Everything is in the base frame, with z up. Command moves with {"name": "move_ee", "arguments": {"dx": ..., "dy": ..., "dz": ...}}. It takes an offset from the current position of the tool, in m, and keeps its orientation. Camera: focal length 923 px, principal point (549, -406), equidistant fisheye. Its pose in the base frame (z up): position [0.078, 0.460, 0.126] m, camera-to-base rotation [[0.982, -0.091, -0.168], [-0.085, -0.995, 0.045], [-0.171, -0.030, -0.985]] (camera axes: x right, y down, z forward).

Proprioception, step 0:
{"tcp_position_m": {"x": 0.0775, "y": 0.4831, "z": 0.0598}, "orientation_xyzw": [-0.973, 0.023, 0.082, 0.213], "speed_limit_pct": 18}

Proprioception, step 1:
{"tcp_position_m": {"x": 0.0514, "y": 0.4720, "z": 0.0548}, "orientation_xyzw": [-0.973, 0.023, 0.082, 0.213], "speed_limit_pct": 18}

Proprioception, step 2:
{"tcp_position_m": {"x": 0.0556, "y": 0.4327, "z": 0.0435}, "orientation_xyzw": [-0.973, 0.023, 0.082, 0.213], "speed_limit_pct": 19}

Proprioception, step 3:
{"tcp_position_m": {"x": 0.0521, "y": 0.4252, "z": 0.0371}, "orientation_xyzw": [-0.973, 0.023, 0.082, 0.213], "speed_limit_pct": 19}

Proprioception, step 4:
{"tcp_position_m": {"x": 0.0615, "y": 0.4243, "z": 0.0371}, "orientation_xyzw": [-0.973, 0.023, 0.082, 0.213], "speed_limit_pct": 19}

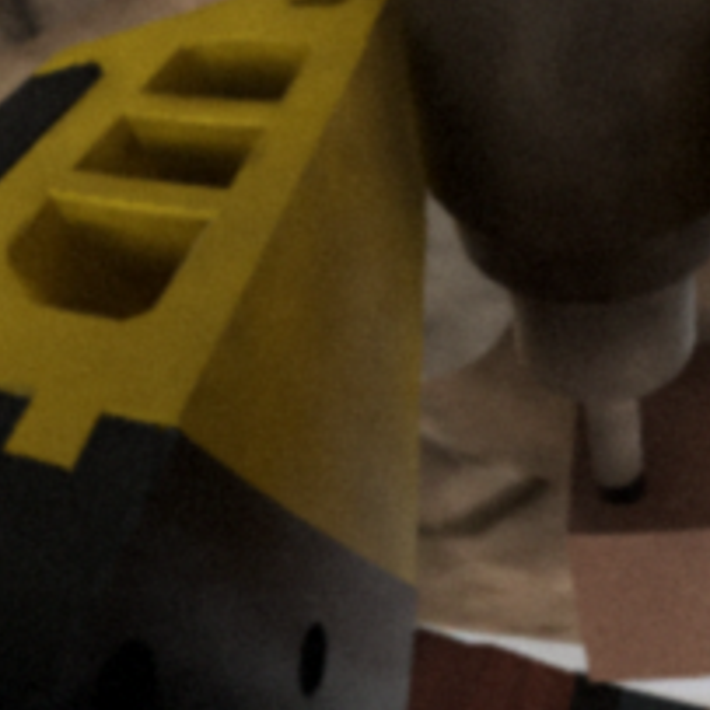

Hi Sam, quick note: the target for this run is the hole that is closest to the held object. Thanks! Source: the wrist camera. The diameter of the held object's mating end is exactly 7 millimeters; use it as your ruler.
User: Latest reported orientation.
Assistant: [-0.973, 0.023, 0.082, 0.213]
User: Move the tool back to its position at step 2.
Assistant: {"name": "move_ee", "arguments": {"dx": -0.0059, "dy": 0.0084, "dz": 0.0064}}
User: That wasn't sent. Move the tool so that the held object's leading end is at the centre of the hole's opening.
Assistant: {"name": "move_ee", "arguments": {"dx": 0.0006, "dy": -0.0016, "dz": 0.0020}}
